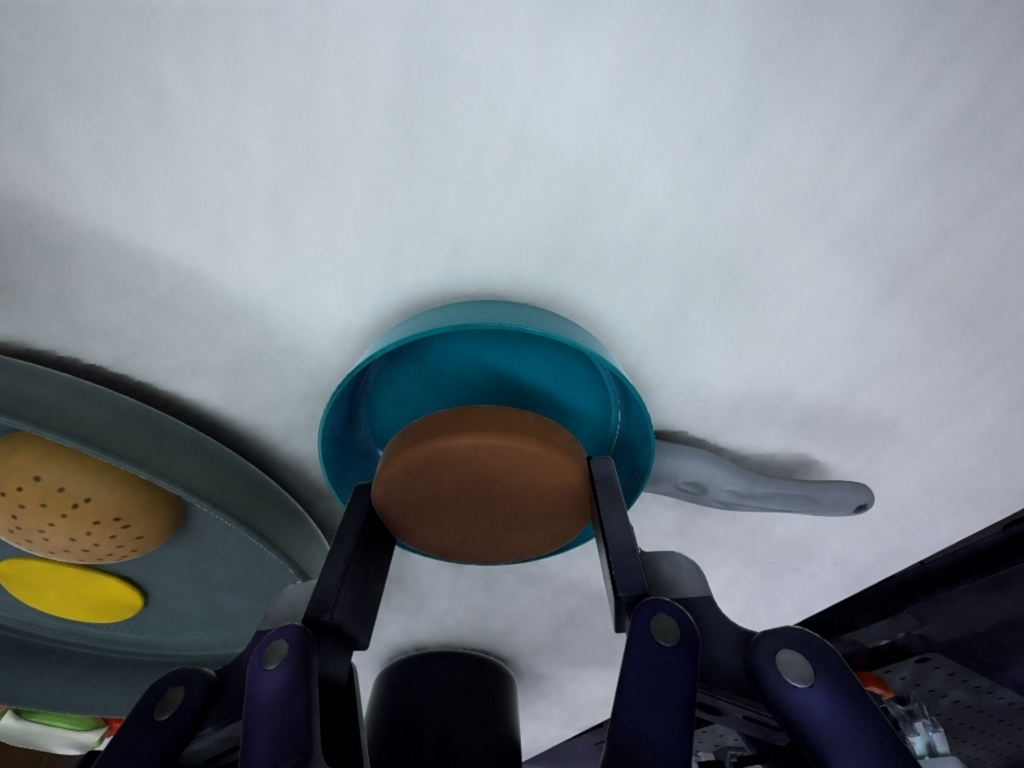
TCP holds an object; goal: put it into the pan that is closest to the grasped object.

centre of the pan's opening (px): x=489, y=474
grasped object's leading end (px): x=486, y=476
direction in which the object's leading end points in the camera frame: [-0.03, -0.64, 0.77]
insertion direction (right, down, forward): [-0.02, -0.55, 0.83]
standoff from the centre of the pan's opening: 8.5 mm
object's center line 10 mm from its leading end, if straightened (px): x=485, y=502
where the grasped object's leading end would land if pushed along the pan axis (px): x=487, y=457
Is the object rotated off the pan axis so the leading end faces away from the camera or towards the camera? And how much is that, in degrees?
towards, 6.0°
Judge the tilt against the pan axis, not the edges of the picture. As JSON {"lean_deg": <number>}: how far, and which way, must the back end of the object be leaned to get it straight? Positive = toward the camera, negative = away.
{"lean_deg": 6.0}
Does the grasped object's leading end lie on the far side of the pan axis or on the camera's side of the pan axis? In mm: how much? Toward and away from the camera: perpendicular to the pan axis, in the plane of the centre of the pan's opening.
camera's side, 8.0 mm
